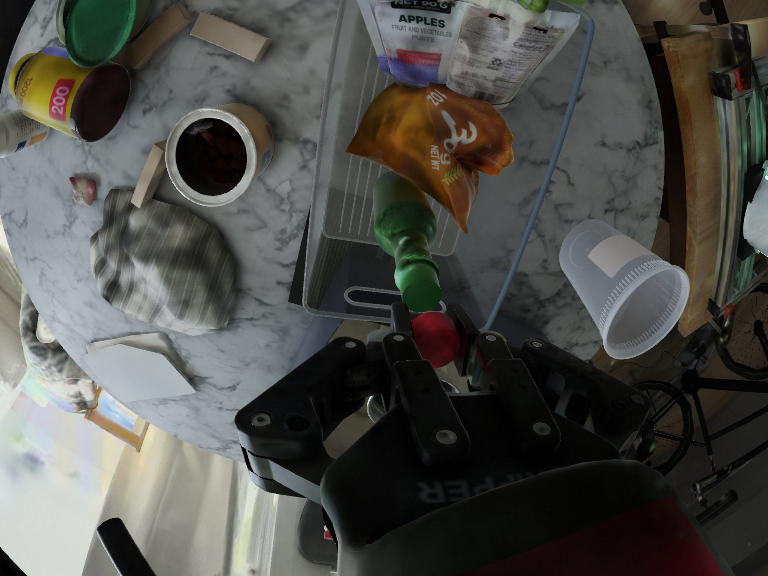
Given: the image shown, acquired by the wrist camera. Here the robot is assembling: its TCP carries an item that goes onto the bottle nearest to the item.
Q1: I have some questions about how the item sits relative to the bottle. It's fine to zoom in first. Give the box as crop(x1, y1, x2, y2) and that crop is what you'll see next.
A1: crop(380, 250, 490, 360)
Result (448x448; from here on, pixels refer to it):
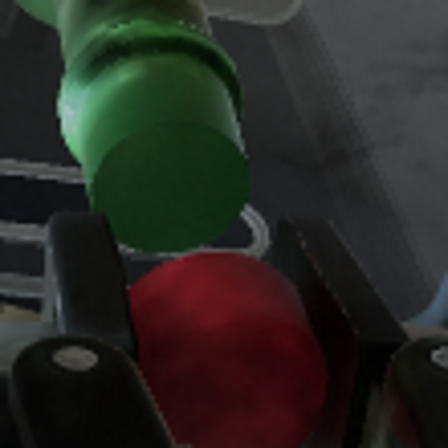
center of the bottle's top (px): (170, 191)
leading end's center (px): (204, 336)
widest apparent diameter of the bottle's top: 163 px
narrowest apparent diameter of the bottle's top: 131 px
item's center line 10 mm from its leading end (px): (220, 387)
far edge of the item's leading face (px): (221, 412)
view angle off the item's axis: 37 degrees
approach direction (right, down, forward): [-0.04, -0.56, 0.82]
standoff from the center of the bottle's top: 23.0 mm
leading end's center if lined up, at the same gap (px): (197, 307)
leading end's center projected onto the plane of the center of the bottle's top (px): (178, 218)
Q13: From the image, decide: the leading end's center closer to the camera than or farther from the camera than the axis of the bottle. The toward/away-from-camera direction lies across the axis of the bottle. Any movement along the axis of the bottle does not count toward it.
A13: farther
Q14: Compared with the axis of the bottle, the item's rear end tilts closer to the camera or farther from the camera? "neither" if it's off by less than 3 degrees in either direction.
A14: closer
